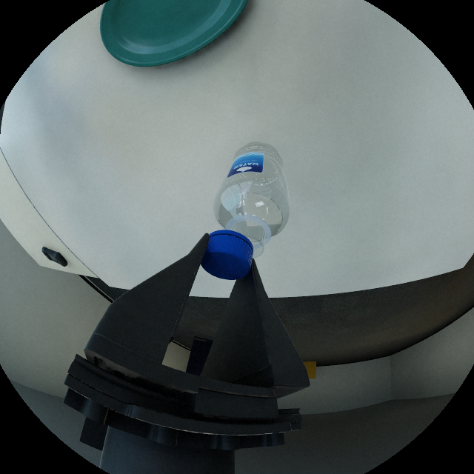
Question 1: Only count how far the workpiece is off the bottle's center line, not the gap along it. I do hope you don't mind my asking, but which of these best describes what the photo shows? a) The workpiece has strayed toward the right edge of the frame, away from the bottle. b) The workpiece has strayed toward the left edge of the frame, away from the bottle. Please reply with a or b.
b

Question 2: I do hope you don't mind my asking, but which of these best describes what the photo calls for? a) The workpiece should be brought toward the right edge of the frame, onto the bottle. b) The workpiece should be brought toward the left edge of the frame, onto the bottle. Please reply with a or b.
a

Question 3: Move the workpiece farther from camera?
Yes
